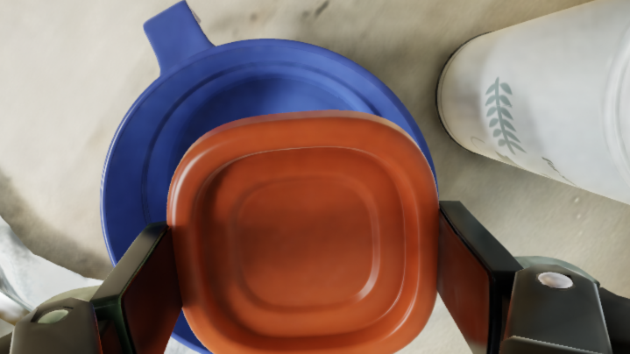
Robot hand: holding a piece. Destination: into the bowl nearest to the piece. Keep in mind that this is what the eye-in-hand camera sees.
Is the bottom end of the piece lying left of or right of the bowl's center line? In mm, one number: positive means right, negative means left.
11.1
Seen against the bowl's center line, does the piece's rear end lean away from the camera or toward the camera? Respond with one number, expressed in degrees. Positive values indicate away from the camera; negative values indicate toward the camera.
5.0
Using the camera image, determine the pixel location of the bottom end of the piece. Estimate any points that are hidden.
[305, 240]
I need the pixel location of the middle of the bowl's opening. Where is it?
[268, 213]
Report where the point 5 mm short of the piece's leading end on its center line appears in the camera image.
[305, 248]
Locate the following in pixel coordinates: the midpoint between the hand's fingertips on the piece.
[304, 237]
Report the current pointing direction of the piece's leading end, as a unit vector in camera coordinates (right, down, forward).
[0.01, -0.25, 0.97]
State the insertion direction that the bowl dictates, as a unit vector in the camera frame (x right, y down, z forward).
[0.01, -0.16, 0.99]
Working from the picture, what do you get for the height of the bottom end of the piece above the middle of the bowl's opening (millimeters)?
22.8 mm
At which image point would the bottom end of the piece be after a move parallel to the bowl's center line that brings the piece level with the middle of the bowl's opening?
[304, 216]
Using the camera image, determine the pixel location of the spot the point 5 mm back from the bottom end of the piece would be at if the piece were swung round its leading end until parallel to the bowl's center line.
[305, 246]
